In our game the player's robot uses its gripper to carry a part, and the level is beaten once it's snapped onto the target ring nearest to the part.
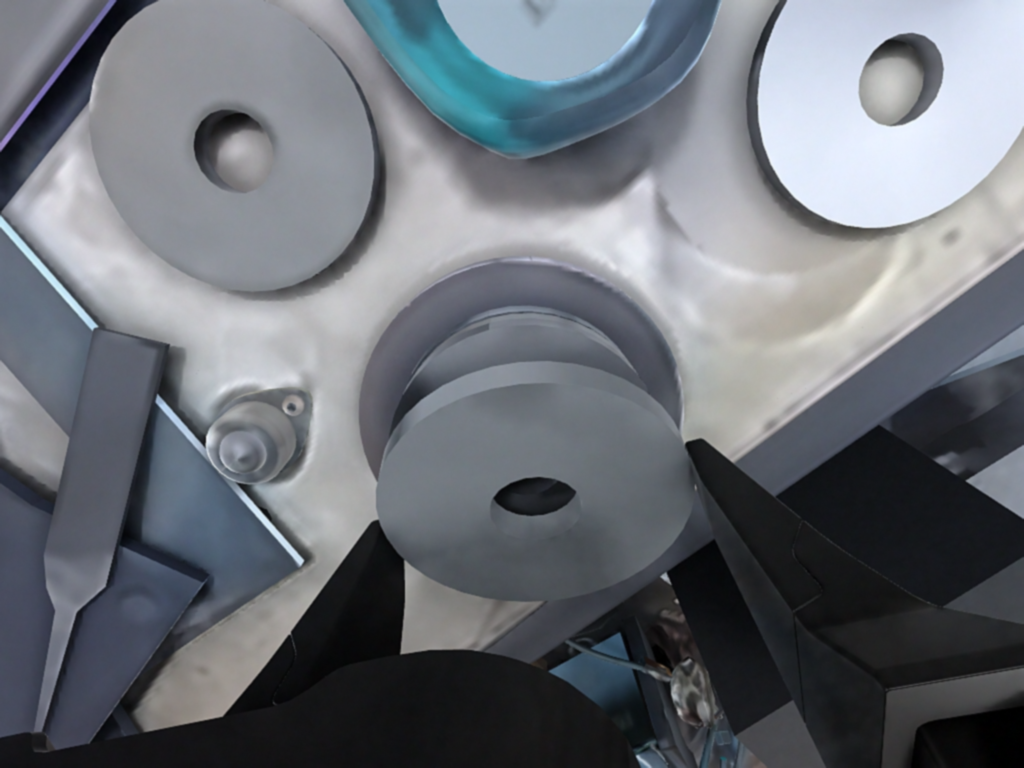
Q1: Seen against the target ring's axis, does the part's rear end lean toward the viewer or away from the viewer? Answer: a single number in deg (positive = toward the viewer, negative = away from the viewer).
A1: -17

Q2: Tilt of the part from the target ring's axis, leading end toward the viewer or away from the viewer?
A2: toward

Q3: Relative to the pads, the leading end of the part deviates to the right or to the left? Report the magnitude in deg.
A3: 0°

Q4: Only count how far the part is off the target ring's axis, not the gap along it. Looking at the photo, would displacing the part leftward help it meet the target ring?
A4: Yes

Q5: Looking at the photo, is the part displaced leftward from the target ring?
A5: No
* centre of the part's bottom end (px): [533, 486]
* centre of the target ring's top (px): [526, 459]
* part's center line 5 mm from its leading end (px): [535, 501]
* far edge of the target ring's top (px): [537, 574]
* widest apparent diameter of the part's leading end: 305 px
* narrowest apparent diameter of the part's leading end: 215 px
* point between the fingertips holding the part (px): [529, 497]
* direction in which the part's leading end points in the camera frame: [-0.03, -0.60, 0.80]
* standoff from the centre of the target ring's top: 15 mm
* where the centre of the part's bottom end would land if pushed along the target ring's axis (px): [531, 458]
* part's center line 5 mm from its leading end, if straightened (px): [535, 496]
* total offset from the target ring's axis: 1 mm
